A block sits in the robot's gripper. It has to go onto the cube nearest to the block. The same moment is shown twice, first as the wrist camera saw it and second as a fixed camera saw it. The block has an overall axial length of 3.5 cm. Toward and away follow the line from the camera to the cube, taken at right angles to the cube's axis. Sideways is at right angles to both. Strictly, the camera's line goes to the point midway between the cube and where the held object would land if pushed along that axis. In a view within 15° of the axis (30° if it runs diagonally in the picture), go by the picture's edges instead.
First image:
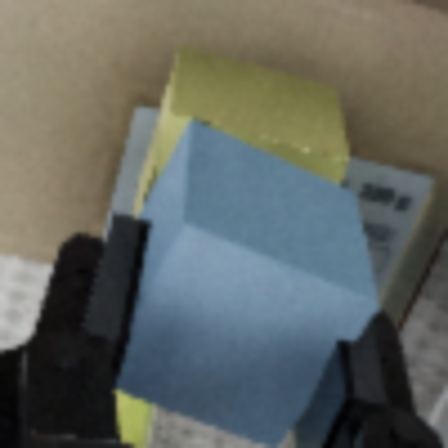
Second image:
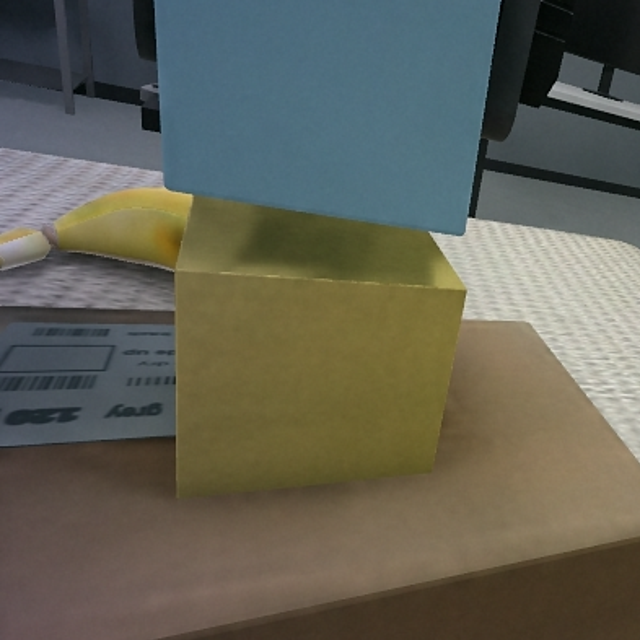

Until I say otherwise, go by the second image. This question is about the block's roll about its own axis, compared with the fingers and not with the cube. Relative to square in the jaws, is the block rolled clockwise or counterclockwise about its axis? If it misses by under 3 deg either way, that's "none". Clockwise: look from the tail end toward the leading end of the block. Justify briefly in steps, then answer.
Across its leading end, its midline runs from [202, 161] to [454, 206]
Square in the fingers, that would run from [198, 166] to [451, 200]
So it's rolled about 11° clockwise
=> Clockwise

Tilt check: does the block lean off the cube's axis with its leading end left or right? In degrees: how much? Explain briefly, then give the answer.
Leading end at [338, 185]
20 mm back along its center line: [347, 37]
If it were straight, that would be at [349, 38]
The difference has a component of 2.4 px left
At about 8.52 px/mm, that's 2.4 / 8.52 = 0.3 mm
Its tail end leans asin(0.3 / 20) = 1° that way, so its leading end points right
=> Right, 1 deg

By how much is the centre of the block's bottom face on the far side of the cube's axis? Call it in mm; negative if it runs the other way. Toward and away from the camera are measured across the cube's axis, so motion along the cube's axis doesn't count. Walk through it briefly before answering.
The second image: leading end at [338, 185], cube at [325, 235]
The first image: leading end at [232, 227], cube at [233, 215]
Let g be the gap along the axis, d the offset away from the second image's camera, and s the offset to the right in the second image
s ≈ 1.2 mm
In the second image it looks 7.4 mm out along the axis: 0.94 g + 0.33 d = 7.4
In the first image it looks 2.3 mm out along the axis: 0.5 g + 0.79 d - 0.35 s = 2.3
Solving: g = 8.6 mm, d = -2.0 mm
=> -2.0

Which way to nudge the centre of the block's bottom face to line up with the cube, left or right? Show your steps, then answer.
Leading end at [338, 185], cube at [325, 235]
Gap along the axis ≈ 8.5 mm
Pushed straight on, it lands at [333, 240]
Its miss has a component of 8.5 px right
Scale that way ≈ 7.3 px/mm
Offset = 8.5 / 7.3 = 1.2 mm
=> Left

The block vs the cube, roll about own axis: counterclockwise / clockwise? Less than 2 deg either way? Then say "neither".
Clockwise
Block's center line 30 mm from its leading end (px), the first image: [233, 326]
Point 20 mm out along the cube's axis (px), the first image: [234, 271]
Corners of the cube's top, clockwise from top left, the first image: [168, 110], [351, 160], [291, 309], [122, 267]
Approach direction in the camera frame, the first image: [0.00, -0.50, 0.86]
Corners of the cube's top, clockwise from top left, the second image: [191, 184], [418, 214], [469, 289], [172, 269]
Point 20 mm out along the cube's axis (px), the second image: [335, 100]
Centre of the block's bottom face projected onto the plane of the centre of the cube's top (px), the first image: [232, 205]
